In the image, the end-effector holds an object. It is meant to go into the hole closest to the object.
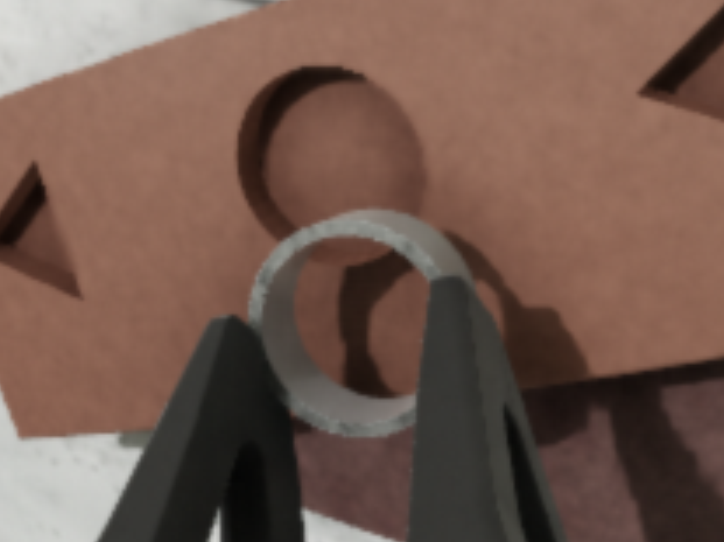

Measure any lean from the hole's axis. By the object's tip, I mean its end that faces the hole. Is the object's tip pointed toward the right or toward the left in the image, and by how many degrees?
Toward the left, 3°

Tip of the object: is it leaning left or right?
Left.

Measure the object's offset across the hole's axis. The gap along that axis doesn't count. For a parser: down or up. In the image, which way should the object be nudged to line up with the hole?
up

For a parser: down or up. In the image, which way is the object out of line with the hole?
down

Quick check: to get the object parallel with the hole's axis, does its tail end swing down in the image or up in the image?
down

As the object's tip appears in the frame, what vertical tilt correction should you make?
Tip tilted up

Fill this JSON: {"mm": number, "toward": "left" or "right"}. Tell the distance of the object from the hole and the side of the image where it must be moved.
{"mm": 12, "toward": "left"}

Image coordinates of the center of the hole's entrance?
(327, 167)

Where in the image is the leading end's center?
(378, 312)

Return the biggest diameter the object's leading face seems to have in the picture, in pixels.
207

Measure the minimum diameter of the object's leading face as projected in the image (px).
192

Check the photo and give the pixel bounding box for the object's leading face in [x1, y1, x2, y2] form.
[282, 209, 480, 410]

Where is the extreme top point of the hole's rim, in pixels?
(326, 65)

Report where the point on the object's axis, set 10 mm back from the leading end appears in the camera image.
(353, 329)

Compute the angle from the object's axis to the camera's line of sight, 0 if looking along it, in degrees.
22

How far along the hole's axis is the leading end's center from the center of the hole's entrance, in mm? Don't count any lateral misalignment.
11 mm

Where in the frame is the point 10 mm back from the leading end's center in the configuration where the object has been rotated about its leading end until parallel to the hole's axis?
(348, 341)

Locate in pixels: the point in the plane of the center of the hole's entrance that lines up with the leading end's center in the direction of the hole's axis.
(407, 282)
